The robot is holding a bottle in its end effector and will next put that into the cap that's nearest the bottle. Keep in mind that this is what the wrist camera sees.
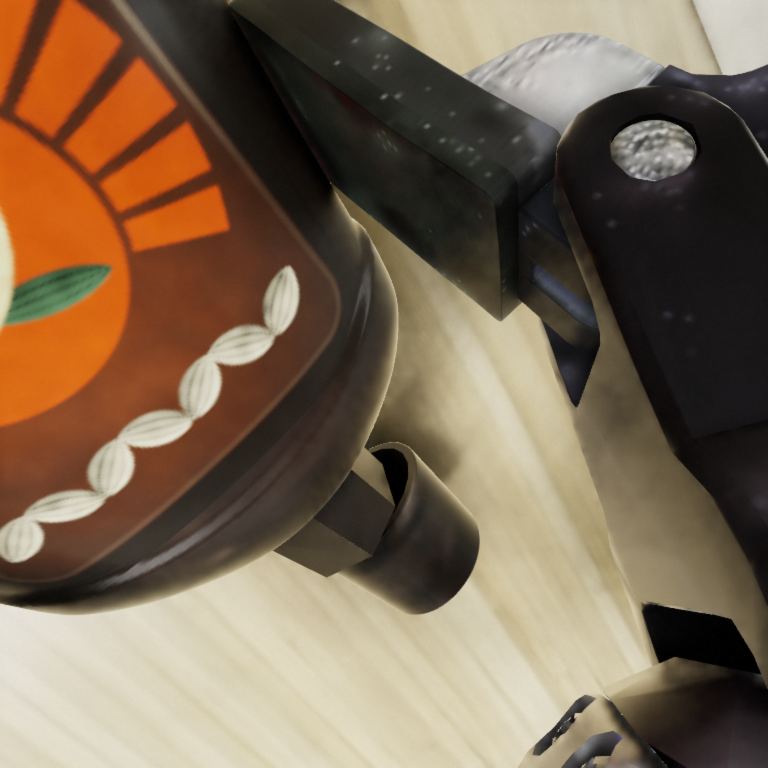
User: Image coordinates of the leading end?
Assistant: (336, 510)

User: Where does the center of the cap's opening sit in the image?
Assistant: (360, 499)

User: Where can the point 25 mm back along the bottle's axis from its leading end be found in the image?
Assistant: (263, 459)

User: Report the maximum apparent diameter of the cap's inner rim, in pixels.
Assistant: 127

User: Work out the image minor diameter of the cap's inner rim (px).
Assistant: 64

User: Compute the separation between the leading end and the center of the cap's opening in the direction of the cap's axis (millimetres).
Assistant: 7.0

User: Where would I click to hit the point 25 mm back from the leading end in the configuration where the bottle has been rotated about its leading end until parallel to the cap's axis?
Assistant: (242, 437)

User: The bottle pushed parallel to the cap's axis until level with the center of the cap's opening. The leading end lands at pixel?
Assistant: (359, 528)

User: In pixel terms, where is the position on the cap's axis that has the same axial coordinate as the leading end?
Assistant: (338, 481)

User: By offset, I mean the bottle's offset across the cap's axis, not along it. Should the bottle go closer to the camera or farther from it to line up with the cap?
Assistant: Farther

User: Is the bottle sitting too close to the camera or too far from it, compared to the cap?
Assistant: Too close

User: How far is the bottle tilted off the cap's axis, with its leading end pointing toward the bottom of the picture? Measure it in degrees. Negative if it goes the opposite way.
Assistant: -1

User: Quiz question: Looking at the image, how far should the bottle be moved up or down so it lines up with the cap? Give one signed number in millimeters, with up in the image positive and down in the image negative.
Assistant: +4.9 mm

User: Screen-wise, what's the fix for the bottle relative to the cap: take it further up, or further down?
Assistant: Take it further up on the screen.

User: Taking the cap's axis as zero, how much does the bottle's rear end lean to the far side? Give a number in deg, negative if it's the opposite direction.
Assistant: -24

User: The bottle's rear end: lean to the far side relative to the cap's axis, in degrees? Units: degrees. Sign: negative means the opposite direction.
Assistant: -24

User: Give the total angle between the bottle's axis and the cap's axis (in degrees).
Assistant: 24
